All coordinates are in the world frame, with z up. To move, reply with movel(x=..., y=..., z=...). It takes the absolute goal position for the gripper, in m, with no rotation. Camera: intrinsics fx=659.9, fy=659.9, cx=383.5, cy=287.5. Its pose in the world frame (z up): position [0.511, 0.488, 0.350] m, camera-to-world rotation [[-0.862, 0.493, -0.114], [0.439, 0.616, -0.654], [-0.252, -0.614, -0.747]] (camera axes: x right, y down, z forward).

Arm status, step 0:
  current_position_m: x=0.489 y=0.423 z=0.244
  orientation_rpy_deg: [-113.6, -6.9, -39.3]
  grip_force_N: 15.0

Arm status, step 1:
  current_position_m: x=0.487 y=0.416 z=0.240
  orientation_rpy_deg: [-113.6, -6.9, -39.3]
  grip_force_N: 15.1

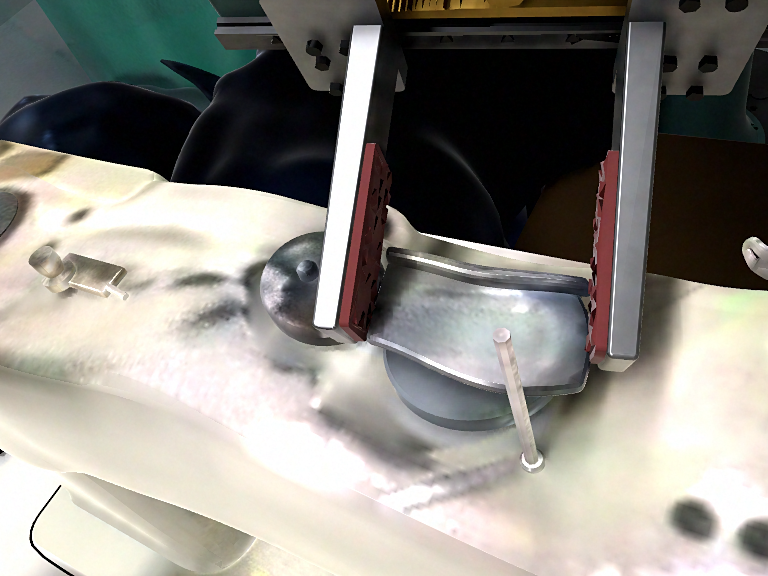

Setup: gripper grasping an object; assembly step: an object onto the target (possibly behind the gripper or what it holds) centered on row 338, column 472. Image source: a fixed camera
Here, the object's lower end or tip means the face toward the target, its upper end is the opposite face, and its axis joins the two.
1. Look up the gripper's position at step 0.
x=0.489 y=0.423 z=0.244
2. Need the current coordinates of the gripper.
x=0.487 y=0.416 z=0.240
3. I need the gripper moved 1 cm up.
movel(x=0.487, y=0.416, z=0.250)
